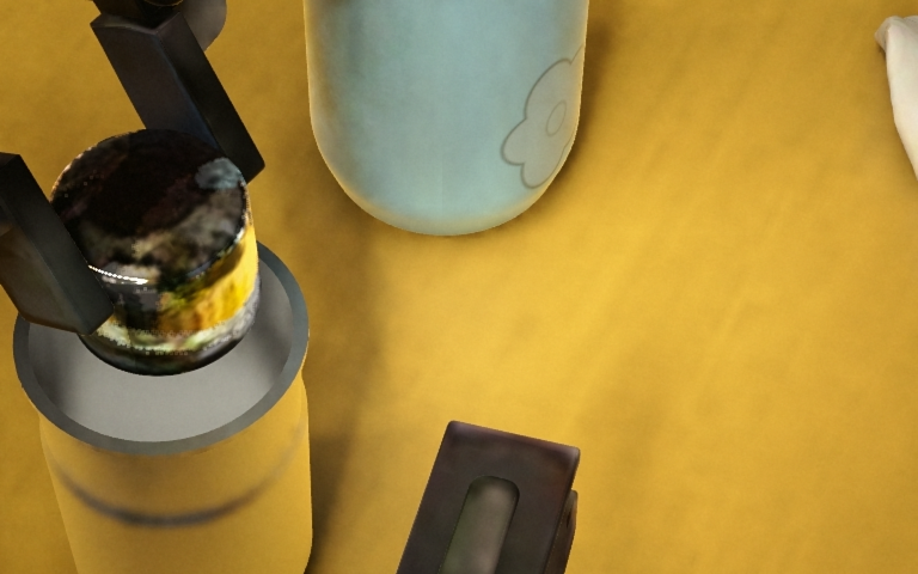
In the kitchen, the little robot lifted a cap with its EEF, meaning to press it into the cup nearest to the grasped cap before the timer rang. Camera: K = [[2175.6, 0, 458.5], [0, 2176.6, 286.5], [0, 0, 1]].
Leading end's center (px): (166, 297)
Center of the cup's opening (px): (161, 334)
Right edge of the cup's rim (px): (292, 313)
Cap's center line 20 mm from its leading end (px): (151, 236)
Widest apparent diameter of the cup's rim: 265 px
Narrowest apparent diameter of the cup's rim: 210 px
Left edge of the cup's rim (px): (28, 355)
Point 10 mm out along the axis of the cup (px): (156, 303)
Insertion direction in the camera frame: [-0.01, 0.61, 0.79]
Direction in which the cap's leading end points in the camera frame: [0.02, 0.57, 0.82]
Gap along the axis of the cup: 7.2 mm
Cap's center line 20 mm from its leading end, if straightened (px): (155, 232)
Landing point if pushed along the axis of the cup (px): (169, 319)
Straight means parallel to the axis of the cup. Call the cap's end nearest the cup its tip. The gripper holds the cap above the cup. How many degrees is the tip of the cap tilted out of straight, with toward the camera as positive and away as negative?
-2°
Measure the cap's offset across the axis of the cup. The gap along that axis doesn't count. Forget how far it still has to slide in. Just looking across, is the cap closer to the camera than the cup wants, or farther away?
farther away
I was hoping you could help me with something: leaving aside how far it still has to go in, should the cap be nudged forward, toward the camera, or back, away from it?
forward
